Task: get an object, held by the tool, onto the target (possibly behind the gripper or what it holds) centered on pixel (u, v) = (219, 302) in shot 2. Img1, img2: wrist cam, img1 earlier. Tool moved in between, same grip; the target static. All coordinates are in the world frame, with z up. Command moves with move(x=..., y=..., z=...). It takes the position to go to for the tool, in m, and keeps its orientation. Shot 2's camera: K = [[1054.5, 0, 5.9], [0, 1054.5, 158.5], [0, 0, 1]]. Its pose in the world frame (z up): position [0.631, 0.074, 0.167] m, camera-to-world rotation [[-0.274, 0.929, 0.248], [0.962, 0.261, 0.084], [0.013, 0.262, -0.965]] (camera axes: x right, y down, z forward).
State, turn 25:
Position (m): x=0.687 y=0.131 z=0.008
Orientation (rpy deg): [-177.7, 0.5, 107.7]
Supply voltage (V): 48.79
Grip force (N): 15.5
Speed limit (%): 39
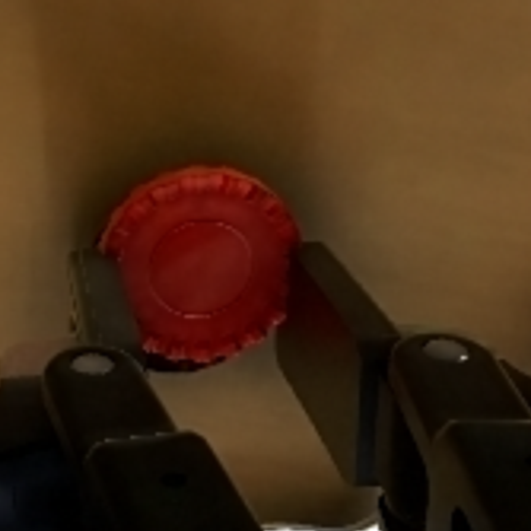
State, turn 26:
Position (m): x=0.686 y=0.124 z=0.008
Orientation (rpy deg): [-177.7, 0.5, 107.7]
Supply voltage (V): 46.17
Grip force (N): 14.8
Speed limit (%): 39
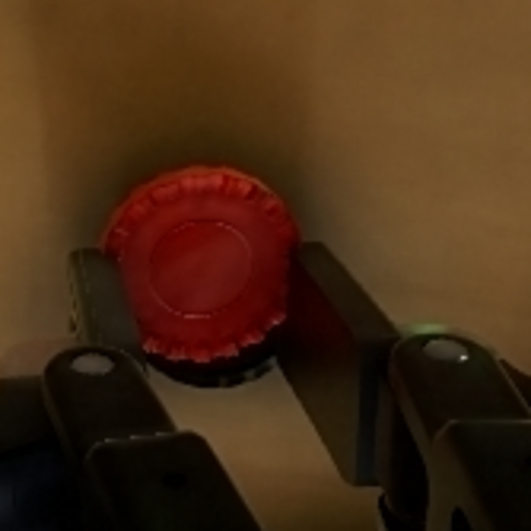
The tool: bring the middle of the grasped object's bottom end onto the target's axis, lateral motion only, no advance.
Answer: move(x=0.693, y=0.131, z=0.008)
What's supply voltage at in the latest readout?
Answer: 46.17 V
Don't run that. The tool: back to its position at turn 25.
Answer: move(x=0.687, y=0.131, z=0.008)
